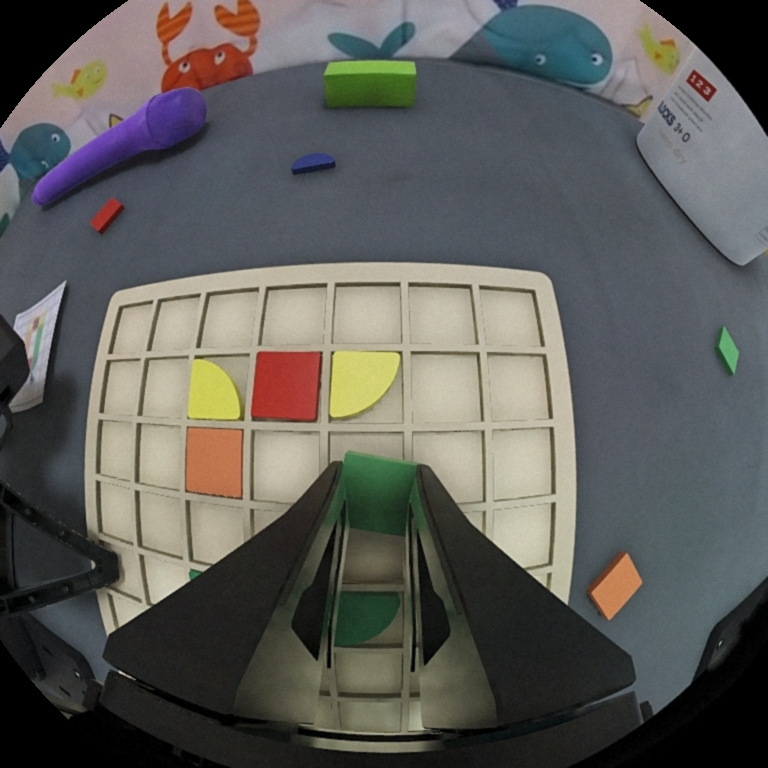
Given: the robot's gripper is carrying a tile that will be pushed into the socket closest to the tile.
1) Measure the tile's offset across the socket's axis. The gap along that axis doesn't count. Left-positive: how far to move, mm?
4.3 mm
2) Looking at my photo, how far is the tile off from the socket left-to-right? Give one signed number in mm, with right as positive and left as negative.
+4.3 mm
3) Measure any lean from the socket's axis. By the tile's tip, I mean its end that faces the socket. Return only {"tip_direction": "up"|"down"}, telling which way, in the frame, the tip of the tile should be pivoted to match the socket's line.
{"tip_direction": "down"}
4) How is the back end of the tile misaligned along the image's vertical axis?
Tilted down
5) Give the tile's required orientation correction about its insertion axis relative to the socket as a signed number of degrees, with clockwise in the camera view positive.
-10.7°
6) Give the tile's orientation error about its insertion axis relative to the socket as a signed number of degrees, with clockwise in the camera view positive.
10.7°
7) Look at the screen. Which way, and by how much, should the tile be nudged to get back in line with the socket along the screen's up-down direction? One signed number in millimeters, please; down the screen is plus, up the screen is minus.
-7.4 mm
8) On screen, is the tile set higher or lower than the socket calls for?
lower
